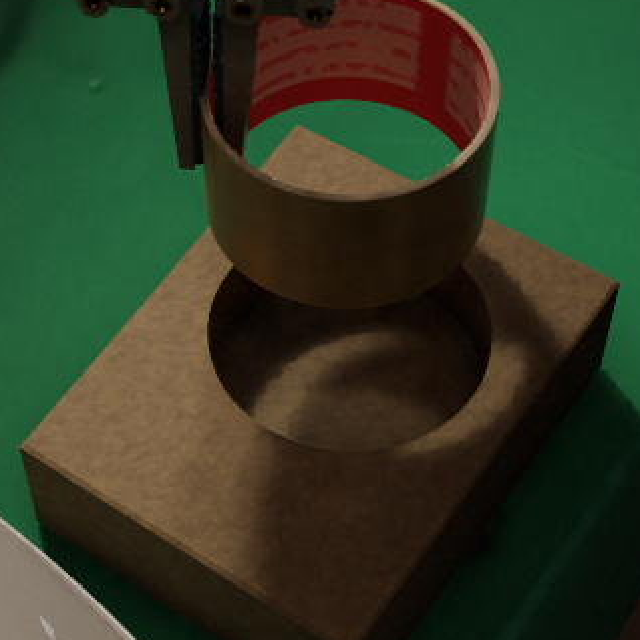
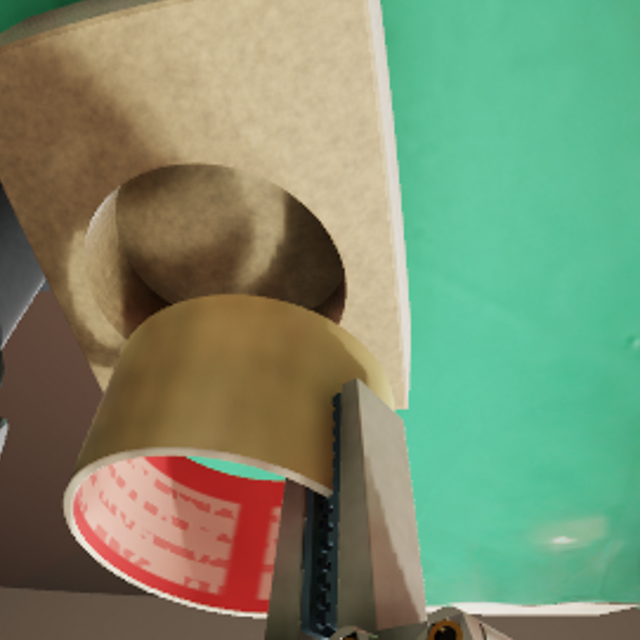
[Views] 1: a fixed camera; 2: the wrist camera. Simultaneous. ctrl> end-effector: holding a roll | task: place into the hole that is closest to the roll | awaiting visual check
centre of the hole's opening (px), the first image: [348, 330]
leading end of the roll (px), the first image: [344, 197]
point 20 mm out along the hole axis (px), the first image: [349, 291]
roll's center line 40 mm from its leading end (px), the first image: [347, 106]
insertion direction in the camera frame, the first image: [0.14, 0.59, 0.80]
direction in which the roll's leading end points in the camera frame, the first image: [0.13, 0.60, 0.79]
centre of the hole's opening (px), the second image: [210, 284]
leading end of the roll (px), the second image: [253, 403]
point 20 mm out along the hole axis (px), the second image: [194, 325]
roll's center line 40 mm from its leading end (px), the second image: [226, 520]
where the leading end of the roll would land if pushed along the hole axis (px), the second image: [271, 332]
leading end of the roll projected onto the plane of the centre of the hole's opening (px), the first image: [342, 260]
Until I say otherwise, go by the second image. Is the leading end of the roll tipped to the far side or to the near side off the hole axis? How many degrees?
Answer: near side, 1 degree
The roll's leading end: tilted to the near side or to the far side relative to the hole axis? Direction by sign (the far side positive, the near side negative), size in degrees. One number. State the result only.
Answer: -1
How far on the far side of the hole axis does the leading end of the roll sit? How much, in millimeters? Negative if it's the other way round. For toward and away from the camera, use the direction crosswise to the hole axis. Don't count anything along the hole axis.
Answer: 11.6
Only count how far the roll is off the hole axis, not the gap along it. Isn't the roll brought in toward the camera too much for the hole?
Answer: No
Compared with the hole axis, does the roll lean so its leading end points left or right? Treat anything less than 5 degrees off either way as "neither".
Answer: neither
